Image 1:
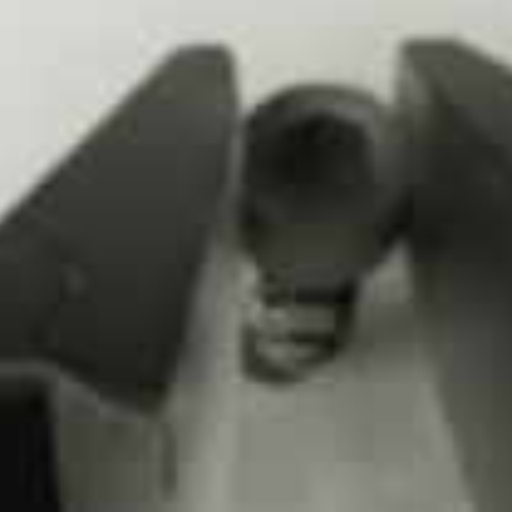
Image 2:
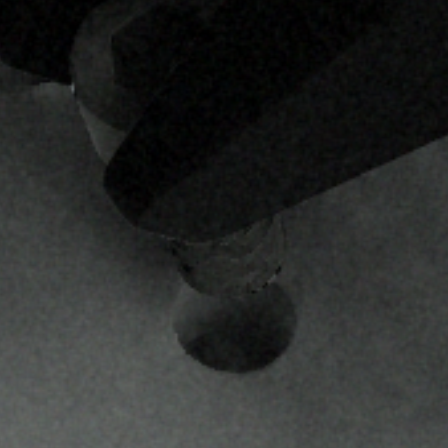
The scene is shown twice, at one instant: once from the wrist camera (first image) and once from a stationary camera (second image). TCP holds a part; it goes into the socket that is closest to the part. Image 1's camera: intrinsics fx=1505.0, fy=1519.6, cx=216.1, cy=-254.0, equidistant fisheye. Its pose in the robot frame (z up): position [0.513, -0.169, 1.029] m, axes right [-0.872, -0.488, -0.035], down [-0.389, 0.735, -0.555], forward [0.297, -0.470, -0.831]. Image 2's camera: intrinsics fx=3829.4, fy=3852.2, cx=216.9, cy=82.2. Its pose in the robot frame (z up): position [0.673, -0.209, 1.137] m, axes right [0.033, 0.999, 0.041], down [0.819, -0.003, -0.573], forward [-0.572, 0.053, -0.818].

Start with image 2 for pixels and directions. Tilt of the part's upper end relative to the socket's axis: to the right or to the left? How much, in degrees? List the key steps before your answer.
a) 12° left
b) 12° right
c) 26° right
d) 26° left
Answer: Bottom at (232, 252)
20 mm back along its center line: (183, 114)
If it were straight, that would be at (245, 93)
The difference has a component of 60.0 px to the left
At about 14.68 px/mm, that's 60.0 / 14.68 = 4.1 mm
Its upper end leans asin(4.1 / 20) = 12° that way, so its bottom points to the right
Answer: a
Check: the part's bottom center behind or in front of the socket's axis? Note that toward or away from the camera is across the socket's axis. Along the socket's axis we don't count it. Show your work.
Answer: Bottom at (232, 252), socket at (233, 318)
Gap along the axis ≈ 6.2 mm
Pushed straight in, it lands at (228, 297)
Its miss has a component of 19.8 px away from the viewer
Scale that way ≈ 11.63 px/mm
Offset = 19.8 / 11.63 = 1.7 mm
Answer: behind
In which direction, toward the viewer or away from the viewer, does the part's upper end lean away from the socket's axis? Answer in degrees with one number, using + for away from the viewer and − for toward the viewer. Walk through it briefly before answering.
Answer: Bottom at (232, 252)
20 mm back along its center line: (183, 114)
If it were straight, that would be at (245, 93)
The difference has a component of 21.1 px toward the viewer
At about 12.13 px/mm, that's 21.1 / 12.13 = 1.7 mm
Its upper end leans asin(1.7 / 20) = 5° that way, so its bottom points away from the viewer
Answer: -5
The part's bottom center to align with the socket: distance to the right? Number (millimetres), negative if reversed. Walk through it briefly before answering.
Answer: Bottom at (232, 252), socket at (233, 318)
Gap along the axis ≈ 6.2 mm
Pushed straight in, it lands at (228, 297)
Its miss has a component of 6.5 px to the left
Scale that way ≈ 13.57 px/mm
Offset = 6.5 / 13.57 = 0.5 mm
Answer: 0.5
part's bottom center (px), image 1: (300, 327)
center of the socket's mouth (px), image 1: (279, 336)
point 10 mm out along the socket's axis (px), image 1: (280, 311)
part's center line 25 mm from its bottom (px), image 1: (321, 180)
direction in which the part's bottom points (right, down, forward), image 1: [-0.01, 0.72, 0.69]
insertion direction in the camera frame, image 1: [0.04, 0.55, 0.83]
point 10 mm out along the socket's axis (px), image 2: (239, 244)
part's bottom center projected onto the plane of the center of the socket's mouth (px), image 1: (298, 342)
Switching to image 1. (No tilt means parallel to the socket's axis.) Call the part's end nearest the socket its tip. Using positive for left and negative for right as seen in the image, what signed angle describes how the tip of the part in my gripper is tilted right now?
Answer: 3°
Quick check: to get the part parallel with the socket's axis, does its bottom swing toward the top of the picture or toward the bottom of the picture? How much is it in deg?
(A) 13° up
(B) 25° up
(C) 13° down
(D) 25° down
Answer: A
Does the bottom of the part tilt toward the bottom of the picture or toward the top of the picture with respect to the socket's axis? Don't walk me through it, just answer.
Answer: down
